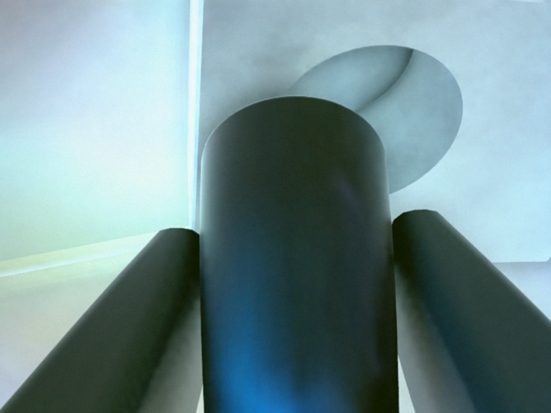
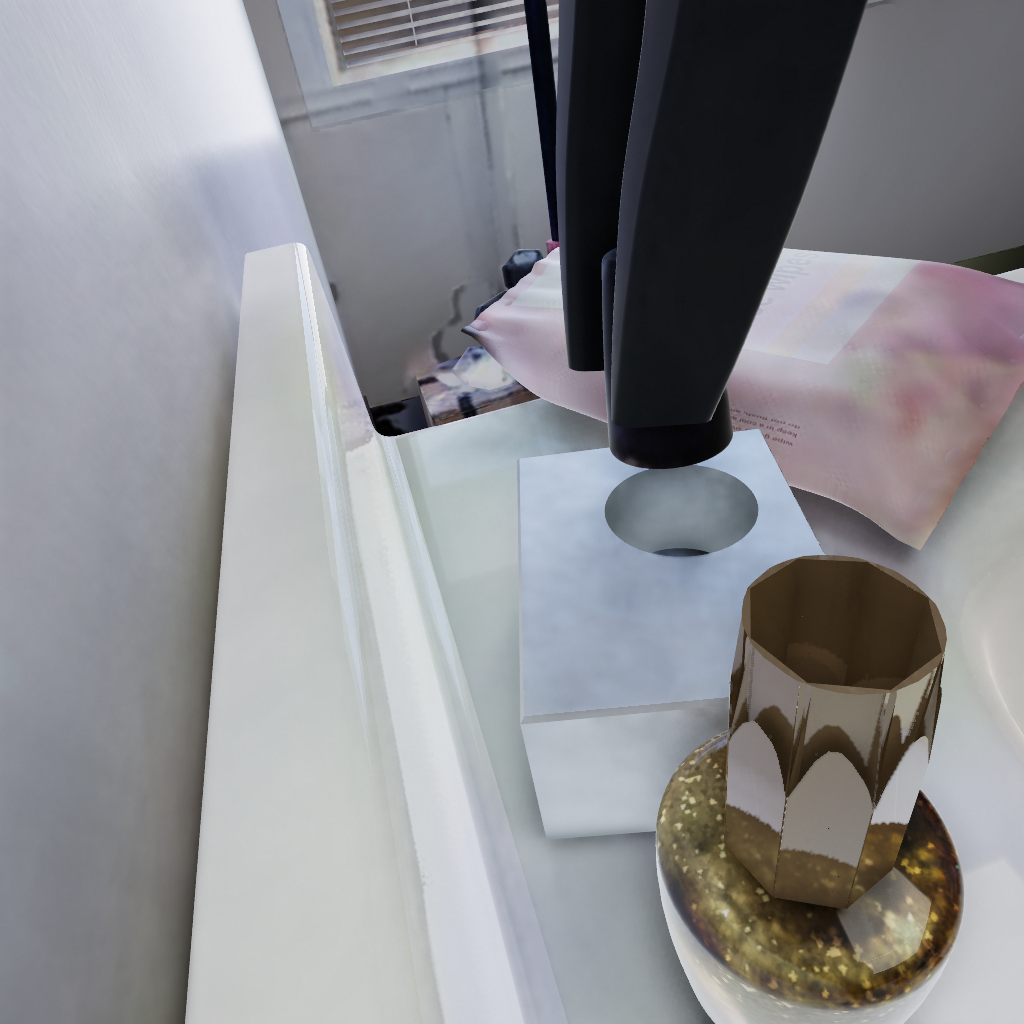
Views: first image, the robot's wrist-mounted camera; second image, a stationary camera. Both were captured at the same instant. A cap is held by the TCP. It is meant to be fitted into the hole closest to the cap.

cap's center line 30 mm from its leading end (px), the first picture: (300, 399)
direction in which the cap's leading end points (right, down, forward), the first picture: [0.00, -0.75, 0.66]
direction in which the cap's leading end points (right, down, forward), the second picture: [0.20, 0.84, 0.50]
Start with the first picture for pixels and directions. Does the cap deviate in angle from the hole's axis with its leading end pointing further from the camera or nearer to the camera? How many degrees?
0 degrees
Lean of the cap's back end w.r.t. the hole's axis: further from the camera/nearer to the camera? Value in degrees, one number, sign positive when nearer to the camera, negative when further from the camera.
0
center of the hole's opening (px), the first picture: (364, 133)
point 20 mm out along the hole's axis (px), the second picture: (678, 412)
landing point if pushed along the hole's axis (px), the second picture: (670, 472)
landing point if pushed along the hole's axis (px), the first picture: (285, 130)
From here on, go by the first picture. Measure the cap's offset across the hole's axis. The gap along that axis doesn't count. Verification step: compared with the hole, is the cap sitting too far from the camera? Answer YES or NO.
NO
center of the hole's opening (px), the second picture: (679, 507)
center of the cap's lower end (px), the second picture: (670, 441)
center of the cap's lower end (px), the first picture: (293, 166)
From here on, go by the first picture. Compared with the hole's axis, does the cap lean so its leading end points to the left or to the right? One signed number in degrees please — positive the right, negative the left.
7
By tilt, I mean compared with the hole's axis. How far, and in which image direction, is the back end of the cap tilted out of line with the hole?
7° to the left
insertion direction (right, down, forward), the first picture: [-0.12, -0.72, 0.68]
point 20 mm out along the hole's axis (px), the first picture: (404, 244)
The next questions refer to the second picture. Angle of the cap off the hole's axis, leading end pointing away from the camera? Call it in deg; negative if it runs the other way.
-6
